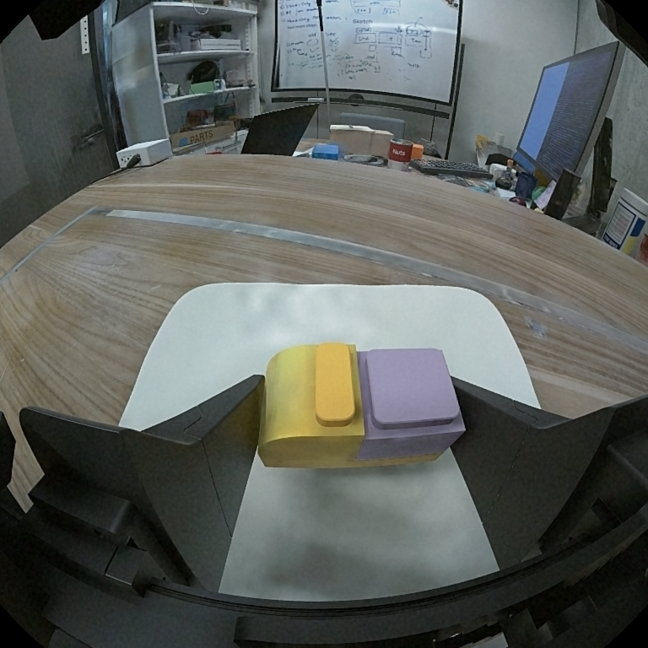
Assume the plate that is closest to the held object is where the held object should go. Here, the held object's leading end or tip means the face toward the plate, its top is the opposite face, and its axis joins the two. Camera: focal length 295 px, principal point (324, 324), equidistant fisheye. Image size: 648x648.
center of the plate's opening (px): (340, 455)
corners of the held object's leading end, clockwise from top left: (271, 393), (420, 391), (435, 460), (265, 467)
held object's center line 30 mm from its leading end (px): (359, 389)
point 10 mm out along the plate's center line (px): (341, 447)
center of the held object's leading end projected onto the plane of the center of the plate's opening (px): (348, 438)
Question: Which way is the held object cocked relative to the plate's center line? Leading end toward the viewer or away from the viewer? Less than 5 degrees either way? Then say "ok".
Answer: ok
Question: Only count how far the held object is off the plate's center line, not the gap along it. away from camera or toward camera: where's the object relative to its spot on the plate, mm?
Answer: away from camera, 8.3 mm
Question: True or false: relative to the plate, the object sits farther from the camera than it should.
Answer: True
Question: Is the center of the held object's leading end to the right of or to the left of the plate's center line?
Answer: right
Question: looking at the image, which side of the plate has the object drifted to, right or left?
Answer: right
